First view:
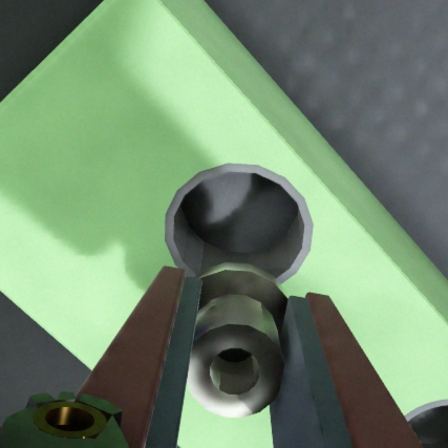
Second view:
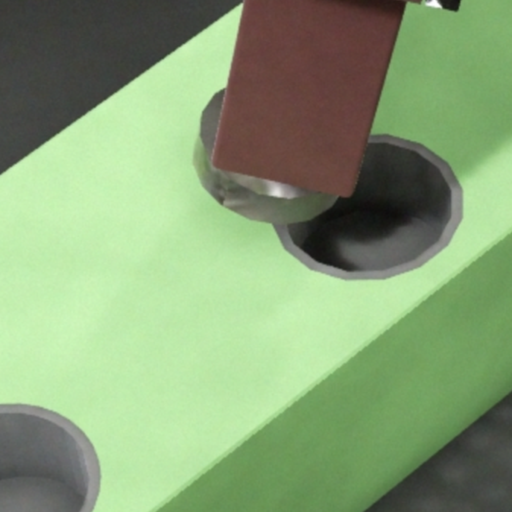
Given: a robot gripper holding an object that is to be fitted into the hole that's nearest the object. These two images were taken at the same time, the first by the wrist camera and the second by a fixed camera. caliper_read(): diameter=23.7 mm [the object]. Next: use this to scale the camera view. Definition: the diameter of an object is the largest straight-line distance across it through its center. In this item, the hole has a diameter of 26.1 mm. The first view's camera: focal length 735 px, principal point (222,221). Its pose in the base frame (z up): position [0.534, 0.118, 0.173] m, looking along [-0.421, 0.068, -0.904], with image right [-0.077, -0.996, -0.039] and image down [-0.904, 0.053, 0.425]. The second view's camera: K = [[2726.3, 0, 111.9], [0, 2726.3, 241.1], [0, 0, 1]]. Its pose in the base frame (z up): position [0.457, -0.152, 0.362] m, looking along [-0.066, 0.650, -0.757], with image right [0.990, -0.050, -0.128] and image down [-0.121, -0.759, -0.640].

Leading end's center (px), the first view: (233,321)
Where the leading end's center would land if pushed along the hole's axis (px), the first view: (235,293)
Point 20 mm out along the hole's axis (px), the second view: (359,118)
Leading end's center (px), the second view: (269,163)
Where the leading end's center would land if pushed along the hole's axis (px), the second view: (275,208)
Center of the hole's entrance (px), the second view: (366,205)
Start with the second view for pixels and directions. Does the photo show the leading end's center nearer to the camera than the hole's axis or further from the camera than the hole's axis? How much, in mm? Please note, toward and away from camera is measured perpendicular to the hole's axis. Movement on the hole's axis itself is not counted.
Further, 1 mm
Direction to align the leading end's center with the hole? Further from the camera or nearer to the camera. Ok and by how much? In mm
Nearer, 1 mm
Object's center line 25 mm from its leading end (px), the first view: (233,367)
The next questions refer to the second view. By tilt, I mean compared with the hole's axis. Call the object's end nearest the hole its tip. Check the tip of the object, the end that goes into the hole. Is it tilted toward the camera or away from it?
Away from it
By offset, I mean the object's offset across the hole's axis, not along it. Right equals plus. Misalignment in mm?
-14 mm
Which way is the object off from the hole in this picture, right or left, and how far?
Left, 14 mm
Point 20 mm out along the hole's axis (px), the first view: (236,282)
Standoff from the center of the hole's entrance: 11 mm
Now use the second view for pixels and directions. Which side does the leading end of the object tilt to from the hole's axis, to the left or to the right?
Left
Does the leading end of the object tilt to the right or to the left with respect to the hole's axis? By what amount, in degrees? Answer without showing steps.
Left, 16 deg
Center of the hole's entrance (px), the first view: (238,232)
